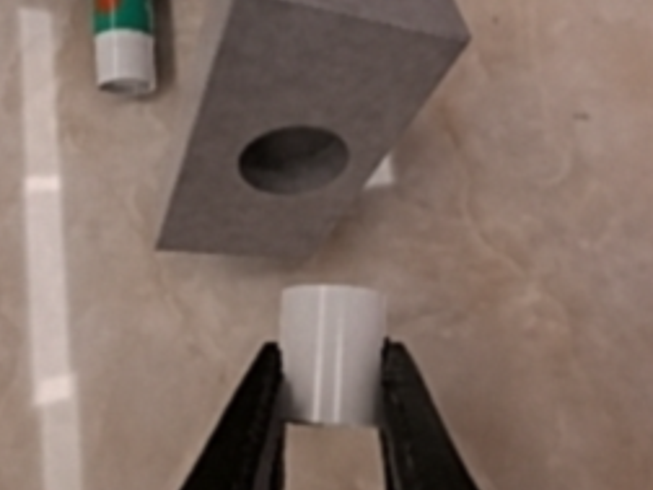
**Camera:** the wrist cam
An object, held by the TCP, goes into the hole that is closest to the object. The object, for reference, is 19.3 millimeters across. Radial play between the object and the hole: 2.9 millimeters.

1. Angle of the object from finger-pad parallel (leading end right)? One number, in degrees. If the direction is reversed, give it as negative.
2

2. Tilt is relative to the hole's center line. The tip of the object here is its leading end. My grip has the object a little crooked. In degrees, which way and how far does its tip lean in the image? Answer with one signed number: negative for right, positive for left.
-11°

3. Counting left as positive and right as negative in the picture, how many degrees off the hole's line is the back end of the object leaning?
11°

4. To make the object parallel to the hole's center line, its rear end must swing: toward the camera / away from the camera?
toward

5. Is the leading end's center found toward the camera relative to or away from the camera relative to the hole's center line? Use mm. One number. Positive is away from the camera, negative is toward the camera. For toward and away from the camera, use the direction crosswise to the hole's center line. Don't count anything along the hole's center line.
-0.2

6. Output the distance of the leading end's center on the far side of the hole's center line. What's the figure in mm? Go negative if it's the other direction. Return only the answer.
-0.2

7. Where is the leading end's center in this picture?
x=333, y=294

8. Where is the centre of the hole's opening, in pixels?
x=294, y=162

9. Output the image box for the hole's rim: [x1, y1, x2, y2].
[238, 125, 349, 194]

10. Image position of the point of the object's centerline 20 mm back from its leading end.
x=330, y=411

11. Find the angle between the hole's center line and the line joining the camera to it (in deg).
53 degrees

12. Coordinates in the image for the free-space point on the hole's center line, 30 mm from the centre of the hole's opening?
x=311, y=286

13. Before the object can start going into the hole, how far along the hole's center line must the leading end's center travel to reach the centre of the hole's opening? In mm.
32.5 mm

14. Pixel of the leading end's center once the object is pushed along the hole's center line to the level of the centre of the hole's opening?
x=311, y=159

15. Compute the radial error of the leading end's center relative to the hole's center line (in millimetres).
3.9 mm
